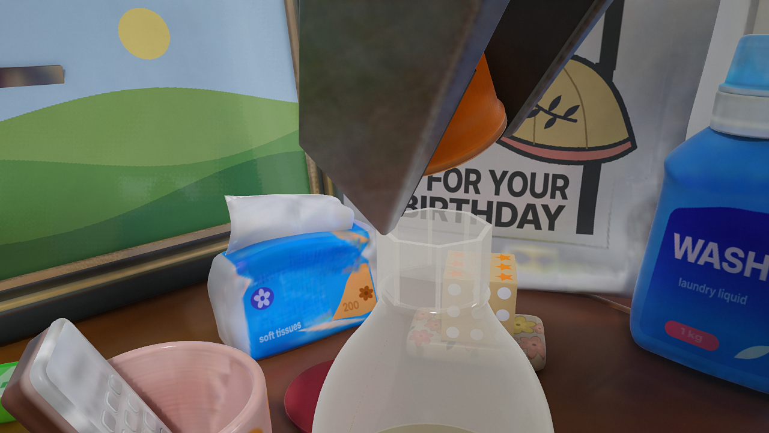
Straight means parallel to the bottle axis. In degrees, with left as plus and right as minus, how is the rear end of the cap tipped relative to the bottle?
+18°

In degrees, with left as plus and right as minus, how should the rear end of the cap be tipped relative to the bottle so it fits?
-18°

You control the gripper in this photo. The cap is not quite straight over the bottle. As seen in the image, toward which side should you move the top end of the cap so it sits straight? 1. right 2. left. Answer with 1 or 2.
1

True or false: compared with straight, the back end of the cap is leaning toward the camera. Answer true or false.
true

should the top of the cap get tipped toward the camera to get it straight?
no

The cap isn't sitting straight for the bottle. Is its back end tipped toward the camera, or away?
Toward
